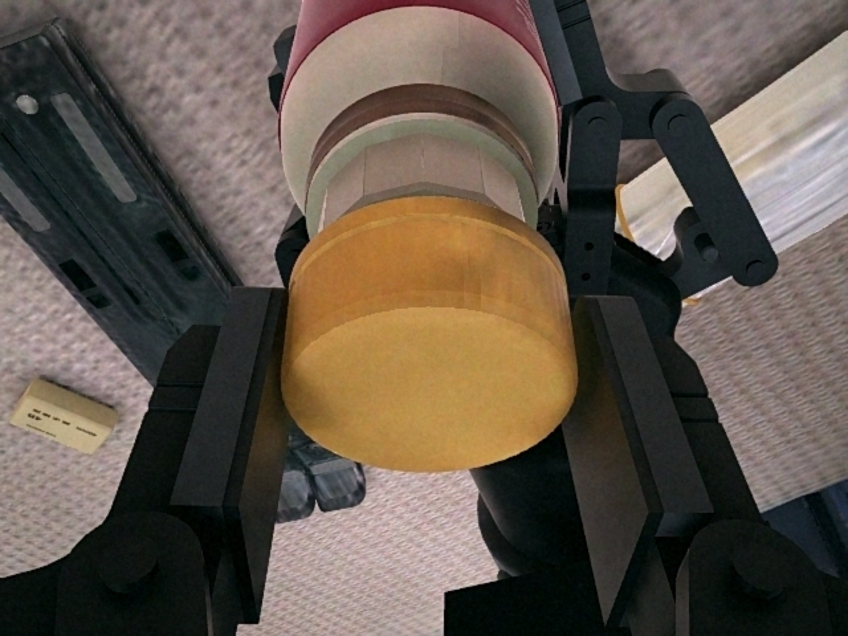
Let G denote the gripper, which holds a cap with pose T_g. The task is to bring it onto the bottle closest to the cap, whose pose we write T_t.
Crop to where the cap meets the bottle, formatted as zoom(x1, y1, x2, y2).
zoom(210, 80, 600, 470)
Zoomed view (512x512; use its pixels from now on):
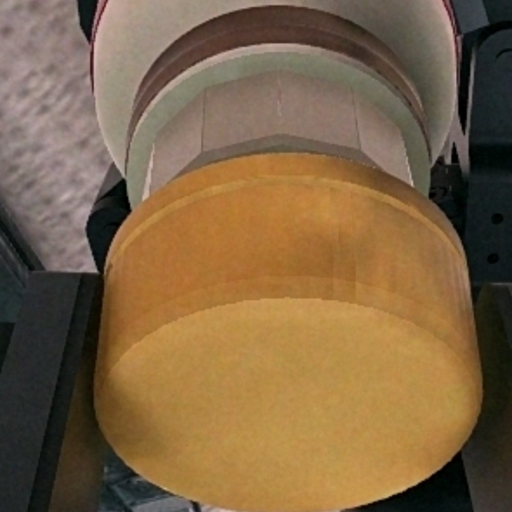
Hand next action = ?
Tilt the cap's back end 6.7 degrees nearer to the camera, pivoting on its leading end. Move the cap 1.6 mm further from the camera. Then guide it straight on.
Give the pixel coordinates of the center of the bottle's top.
[281, 255]
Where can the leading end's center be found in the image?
[285, 288]
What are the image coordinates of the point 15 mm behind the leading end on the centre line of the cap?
[287, 399]
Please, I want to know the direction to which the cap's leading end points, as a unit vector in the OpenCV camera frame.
[-0.01, -0.76, 0.65]
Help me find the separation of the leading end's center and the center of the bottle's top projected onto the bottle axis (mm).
7.7 mm
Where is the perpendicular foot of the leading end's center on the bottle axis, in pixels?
[282, 299]
